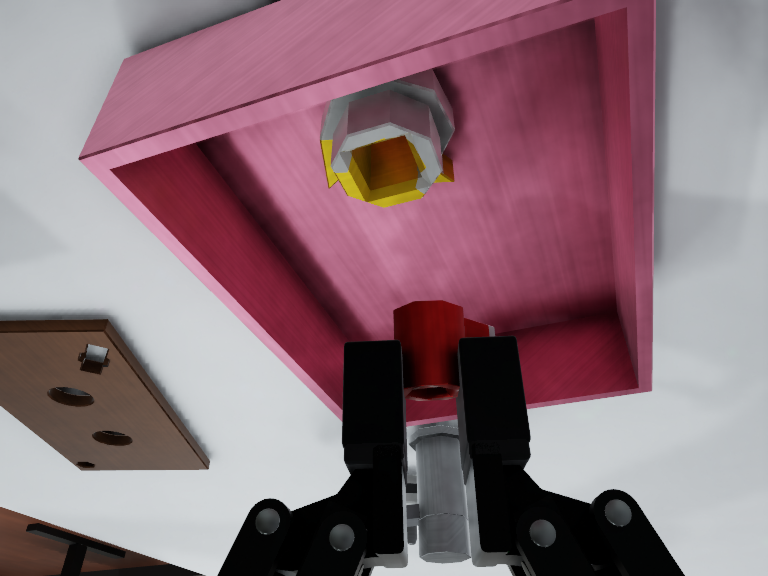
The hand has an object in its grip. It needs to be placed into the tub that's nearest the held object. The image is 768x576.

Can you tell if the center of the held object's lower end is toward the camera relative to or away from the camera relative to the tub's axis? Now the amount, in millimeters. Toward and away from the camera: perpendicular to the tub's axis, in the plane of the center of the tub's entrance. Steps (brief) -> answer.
Leading end at [446, 318], tub at [438, 305]
Gap along the axis ≈ 2.3 mm
Pushed straight in, it lands at [445, 307]
Its miss has a component of 2.7 px away from the camera
Scale that way ≈ 3.11 px/mm
Offset = 2.7 / 3.11 = 0.9 mm
Answer: Away, 0.9 mm
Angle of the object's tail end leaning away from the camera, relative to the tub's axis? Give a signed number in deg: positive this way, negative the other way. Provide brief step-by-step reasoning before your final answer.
If it were straight, the object would be seen about 57° from end-on
It's seen about 70° from end-on
Its tail end leans 70 - 57 = 13° away from the camera, so its leading end points toward the camera
Answer: 13
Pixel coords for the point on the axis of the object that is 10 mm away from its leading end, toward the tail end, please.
[450, 371]
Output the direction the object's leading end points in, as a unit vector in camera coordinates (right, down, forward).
[-0.02, -0.92, 0.39]
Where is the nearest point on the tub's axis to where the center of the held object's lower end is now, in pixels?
[438, 315]
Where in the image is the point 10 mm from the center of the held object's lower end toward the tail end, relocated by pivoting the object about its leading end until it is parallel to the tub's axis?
[450, 366]
